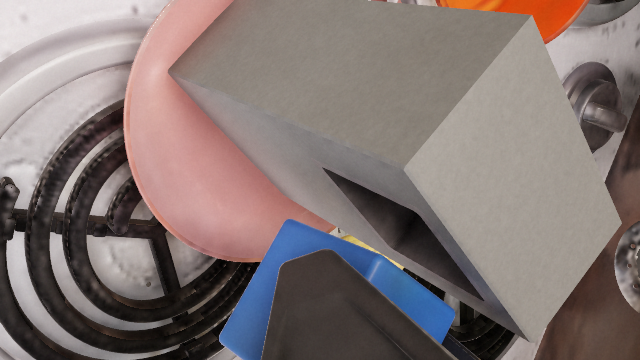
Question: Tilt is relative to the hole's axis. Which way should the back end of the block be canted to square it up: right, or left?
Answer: It should be canted left.
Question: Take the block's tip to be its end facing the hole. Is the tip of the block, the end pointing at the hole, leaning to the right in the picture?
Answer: No
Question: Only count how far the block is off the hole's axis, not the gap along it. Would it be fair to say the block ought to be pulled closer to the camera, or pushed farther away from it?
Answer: pushed
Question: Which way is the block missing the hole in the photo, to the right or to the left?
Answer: It's missing it to the left.
